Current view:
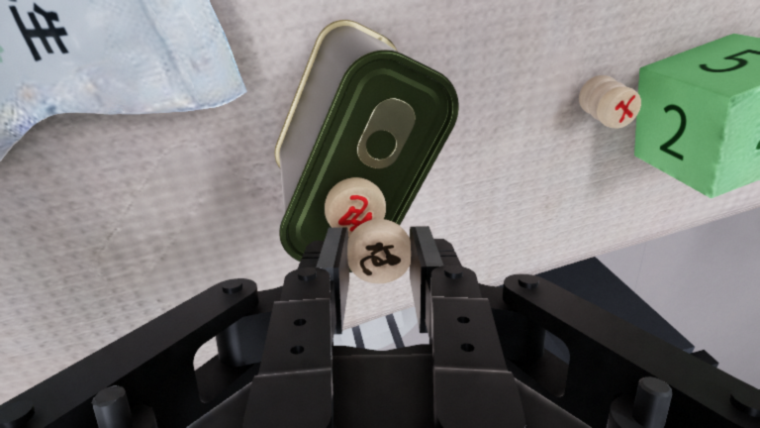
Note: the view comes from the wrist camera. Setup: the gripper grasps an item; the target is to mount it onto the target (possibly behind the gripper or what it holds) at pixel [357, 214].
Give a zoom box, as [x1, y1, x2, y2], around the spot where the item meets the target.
[290, 160, 440, 310]
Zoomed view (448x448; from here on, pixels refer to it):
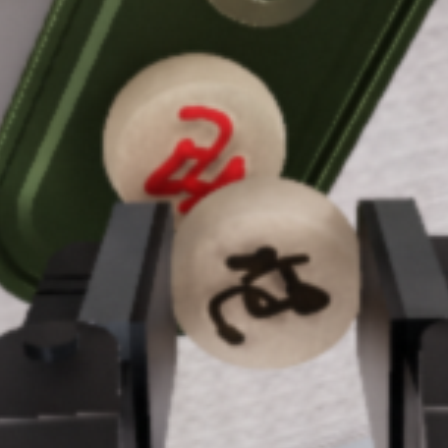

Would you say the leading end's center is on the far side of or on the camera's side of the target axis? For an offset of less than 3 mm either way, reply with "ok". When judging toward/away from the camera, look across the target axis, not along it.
Far side

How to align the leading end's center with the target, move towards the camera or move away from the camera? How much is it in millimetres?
8.1 mm towards

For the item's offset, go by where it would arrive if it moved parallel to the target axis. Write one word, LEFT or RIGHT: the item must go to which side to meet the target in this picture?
LEFT

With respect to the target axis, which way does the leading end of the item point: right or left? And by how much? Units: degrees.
11° right
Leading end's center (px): [265, 252]
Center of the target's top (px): [201, 162]
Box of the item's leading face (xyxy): [173, 172, 357, 326]
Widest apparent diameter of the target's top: 176 px
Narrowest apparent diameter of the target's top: 148 px
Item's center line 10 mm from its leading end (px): [266, 297]
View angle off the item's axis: 33°
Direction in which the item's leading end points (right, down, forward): [-0.02, -0.49, 0.87]

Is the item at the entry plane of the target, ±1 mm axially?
No
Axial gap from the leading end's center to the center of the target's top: 12.9 mm
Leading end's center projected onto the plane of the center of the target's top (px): [243, 199]
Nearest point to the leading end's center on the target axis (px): [220, 214]
